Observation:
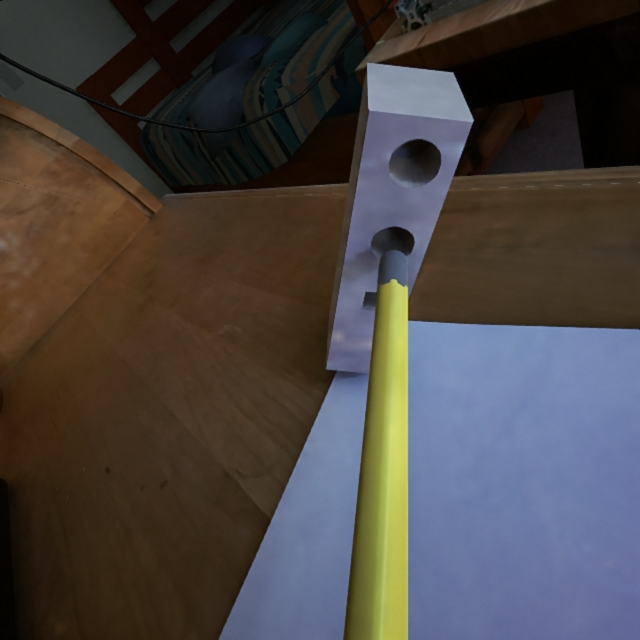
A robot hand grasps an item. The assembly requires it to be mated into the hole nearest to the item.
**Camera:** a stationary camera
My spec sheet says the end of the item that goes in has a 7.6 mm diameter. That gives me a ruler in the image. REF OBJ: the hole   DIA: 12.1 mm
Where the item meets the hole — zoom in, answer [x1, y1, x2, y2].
[330, 180, 500, 350]
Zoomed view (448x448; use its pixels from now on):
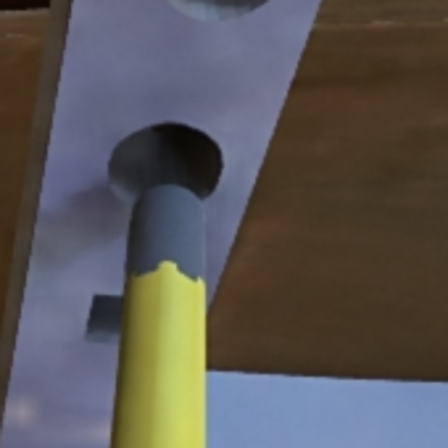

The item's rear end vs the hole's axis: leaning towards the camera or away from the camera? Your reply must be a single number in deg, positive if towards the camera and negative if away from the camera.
+10.0

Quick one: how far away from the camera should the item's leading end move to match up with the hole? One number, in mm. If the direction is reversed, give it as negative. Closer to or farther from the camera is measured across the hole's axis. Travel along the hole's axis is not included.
+0.5

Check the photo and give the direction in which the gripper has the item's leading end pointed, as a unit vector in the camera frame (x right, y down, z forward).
[0.17, -0.64, 0.75]

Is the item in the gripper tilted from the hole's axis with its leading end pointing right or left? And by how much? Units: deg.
Right, 3.8°

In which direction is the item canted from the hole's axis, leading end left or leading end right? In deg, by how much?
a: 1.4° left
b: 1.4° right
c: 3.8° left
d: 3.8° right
d

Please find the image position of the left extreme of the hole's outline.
(106, 176)

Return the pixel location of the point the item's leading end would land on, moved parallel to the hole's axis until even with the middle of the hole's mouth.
(163, 166)

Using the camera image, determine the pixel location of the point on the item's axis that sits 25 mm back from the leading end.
(159, 373)

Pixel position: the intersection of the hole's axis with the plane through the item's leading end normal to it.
(168, 217)

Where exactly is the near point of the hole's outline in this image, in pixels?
(160, 122)

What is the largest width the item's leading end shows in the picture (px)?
73 px

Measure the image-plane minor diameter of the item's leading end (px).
62 px

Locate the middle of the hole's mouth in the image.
(164, 170)

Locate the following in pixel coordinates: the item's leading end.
(167, 213)

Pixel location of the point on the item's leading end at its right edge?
(204, 210)

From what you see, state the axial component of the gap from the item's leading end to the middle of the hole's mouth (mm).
7.5 mm
